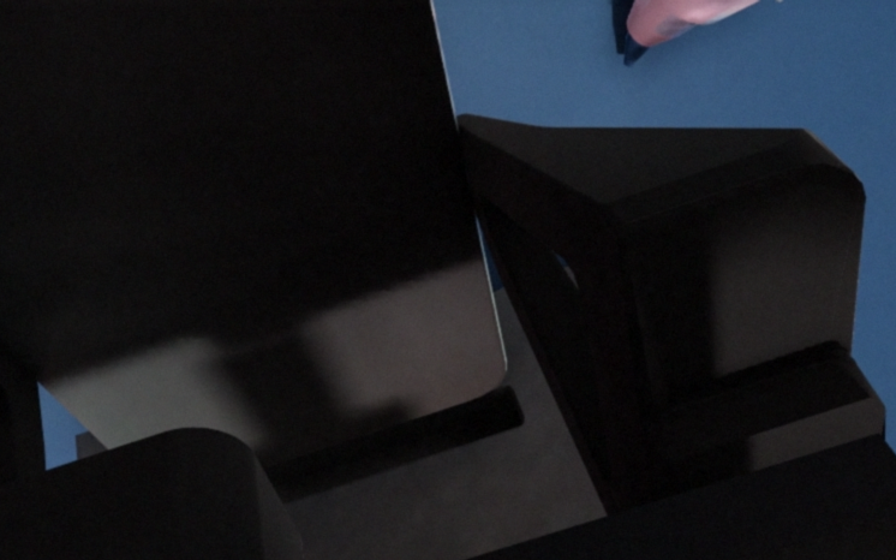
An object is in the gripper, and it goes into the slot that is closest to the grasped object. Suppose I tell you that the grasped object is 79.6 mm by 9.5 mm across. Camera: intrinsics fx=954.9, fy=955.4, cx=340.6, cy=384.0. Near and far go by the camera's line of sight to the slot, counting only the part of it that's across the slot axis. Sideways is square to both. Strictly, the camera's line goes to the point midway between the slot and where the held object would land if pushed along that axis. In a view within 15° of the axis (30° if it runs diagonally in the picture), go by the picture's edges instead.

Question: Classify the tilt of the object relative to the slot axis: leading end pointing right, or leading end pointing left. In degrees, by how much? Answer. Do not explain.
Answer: 0°

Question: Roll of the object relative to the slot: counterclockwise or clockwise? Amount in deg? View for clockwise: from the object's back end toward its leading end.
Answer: Clockwise, 1°

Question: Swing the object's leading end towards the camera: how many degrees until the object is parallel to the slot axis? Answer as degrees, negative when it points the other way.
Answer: +1

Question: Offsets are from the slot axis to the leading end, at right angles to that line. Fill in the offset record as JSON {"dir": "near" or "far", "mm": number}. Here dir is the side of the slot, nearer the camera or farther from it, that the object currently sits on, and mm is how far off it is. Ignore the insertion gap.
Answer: {"dir": "far", "mm": 2.6}

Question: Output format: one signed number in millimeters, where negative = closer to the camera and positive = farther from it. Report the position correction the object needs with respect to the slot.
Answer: -2.6
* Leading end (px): (329, 429)
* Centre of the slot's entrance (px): (344, 460)
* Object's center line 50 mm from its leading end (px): (254, 298)
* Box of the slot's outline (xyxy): [173, 382, 527, 538]
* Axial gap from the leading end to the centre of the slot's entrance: 10.5 mm
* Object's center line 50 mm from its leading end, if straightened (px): (254, 295)
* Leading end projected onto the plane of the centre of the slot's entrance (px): (341, 451)
